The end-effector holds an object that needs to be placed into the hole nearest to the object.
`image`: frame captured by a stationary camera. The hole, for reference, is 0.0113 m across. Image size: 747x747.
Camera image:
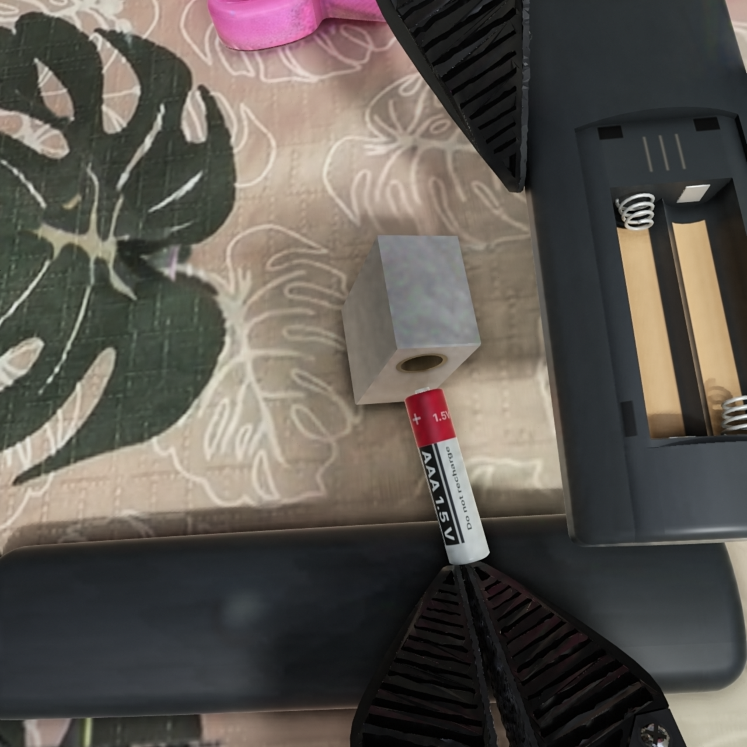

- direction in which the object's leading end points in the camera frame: [-0.26, -0.96, 0.11]
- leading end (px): [421, 389]
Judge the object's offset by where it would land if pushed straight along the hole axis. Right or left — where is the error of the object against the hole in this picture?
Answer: Left
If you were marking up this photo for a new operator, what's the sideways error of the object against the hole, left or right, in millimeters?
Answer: Left, 1.2 mm
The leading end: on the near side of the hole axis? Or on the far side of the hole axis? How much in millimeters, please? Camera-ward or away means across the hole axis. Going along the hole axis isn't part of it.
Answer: near side, 3.6 mm
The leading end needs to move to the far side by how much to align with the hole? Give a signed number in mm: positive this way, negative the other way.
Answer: 3.6
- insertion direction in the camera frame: [-0.15, -0.93, 0.33]
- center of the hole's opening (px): [421, 363]
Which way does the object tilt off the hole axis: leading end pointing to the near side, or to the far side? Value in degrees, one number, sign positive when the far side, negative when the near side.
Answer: -13
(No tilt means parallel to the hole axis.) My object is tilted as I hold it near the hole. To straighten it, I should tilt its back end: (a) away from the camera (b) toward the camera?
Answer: b
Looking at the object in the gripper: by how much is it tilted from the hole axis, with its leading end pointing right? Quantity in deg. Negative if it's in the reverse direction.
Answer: -5
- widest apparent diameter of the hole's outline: 43 px
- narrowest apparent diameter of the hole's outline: 14 px
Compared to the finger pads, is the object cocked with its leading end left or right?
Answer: left
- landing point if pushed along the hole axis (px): [416, 359]
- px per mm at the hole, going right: 3.8
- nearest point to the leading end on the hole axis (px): [427, 392]
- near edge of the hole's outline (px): [420, 356]
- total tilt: 14°
